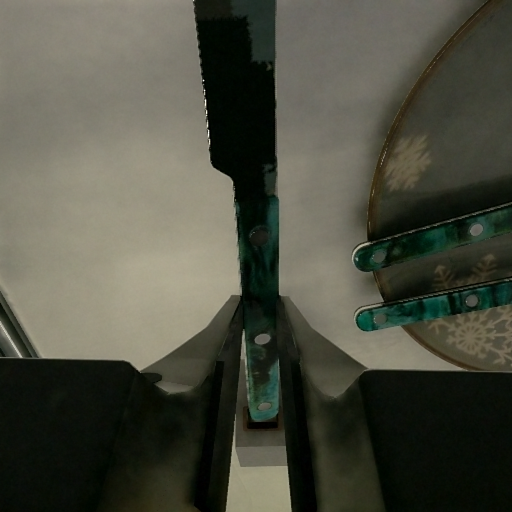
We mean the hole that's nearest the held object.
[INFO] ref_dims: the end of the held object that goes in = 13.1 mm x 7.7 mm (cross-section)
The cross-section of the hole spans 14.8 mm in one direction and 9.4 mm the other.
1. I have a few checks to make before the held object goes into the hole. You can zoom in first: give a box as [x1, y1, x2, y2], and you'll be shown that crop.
[220, 340, 320, 440]
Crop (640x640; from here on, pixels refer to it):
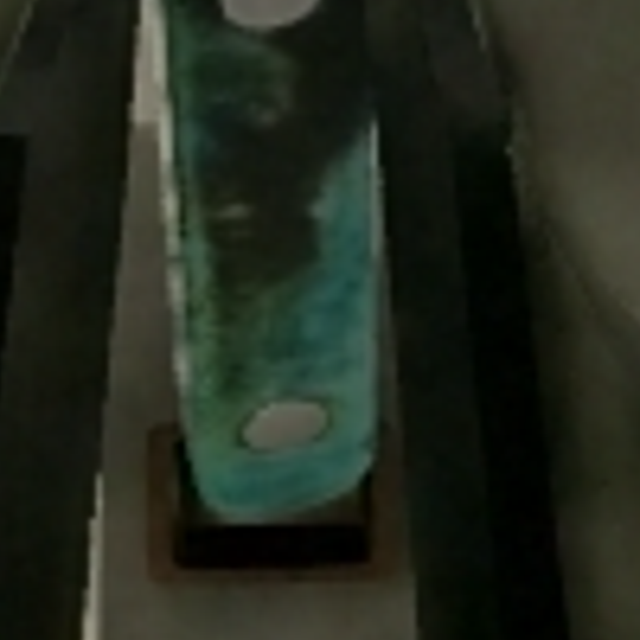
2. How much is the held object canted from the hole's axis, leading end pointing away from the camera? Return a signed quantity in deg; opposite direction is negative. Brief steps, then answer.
Leading end at (277, 471)
30 mm back along its center line: (269, 233)
If it were straight, that would be at (271, 330)
The difference has a component of 101.4 px further from the camera
At about 15.21 px/mm, that's 101.4 / 15.21 = 6.7 mm
Its rear end leans asin(6.7 / 30) = 13° that way, so its leading end points nearer to the camera
Answer: -13
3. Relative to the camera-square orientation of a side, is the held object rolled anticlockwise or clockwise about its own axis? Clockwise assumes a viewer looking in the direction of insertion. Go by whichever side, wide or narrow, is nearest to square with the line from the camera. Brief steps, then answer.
Across its leading end, its midline runs from (221, 483) to (332, 460)
Square to the camera, that would run from (220, 473) to (334, 469)
So it's rolled about 10° anticlockwise
Answer: Anticlockwise
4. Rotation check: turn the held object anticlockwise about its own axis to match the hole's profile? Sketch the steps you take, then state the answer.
Across its leading end, its midline runs from (221, 483) to (332, 460)
Matched to the hole, that would run from (220, 473) to (334, 470)
So it's rolled about 11° anticlockwise
Answer: No
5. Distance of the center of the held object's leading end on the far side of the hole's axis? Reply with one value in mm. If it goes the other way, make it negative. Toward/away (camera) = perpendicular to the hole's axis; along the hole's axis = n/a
1.7
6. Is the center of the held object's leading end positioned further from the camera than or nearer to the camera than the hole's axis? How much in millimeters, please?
1.7 mm further
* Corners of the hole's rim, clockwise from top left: (169, 437), (370, 432), (376, 565), (169, 570)
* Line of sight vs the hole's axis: 16°
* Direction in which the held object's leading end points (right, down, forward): [0.03, 0.77, 0.64]
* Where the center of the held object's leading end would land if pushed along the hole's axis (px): (277, 475)
